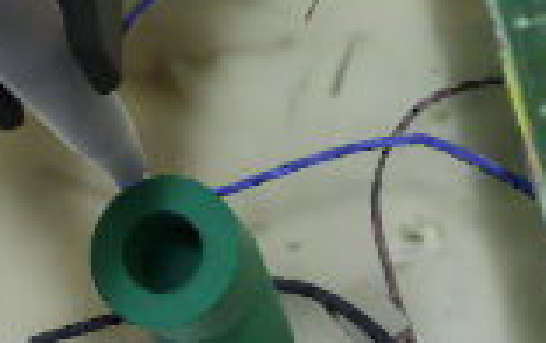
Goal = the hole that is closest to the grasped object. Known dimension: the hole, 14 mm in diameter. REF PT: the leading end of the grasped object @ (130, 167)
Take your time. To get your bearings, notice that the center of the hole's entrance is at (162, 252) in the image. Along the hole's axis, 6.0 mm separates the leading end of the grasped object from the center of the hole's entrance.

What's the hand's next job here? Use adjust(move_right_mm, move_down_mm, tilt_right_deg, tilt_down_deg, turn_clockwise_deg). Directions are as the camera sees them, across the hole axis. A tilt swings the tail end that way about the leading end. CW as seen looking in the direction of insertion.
adjust(4.2, 13.4, -2, 3, 0)
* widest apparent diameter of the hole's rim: 84 px
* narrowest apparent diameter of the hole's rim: 78 px
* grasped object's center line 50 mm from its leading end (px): (48, 67)
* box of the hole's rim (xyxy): [122, 210, 202, 293]
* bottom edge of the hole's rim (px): (161, 294)
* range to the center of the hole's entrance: 22.3 cm
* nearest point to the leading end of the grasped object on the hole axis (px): (154, 247)
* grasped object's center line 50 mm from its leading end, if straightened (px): (37, 85)
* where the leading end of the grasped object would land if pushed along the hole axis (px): (139, 174)
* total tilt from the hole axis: 3 degrees
